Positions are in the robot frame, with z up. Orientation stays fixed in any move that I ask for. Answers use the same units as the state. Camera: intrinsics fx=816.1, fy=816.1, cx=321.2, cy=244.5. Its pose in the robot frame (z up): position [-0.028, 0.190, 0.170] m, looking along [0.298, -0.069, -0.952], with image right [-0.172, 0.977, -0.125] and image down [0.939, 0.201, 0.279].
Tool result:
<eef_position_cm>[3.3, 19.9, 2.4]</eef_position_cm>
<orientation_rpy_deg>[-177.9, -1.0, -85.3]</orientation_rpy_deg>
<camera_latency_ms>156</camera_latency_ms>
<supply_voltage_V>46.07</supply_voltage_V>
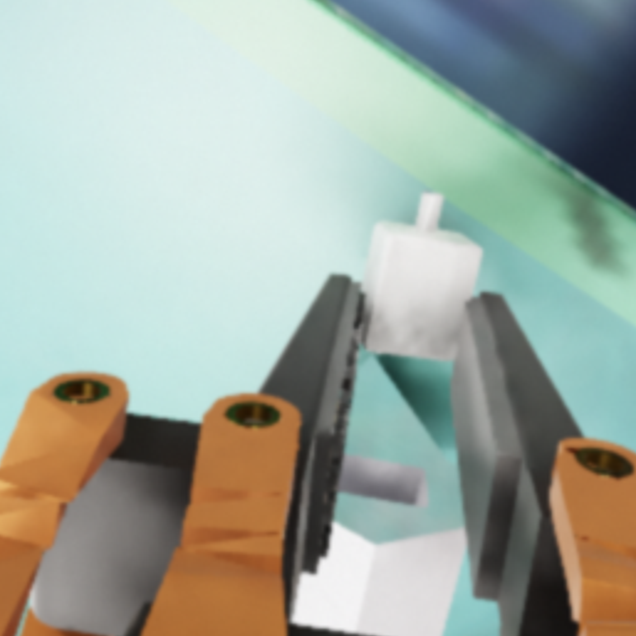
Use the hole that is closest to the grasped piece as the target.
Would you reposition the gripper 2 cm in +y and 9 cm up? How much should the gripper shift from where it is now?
[0.0, 2.0, 9.0]
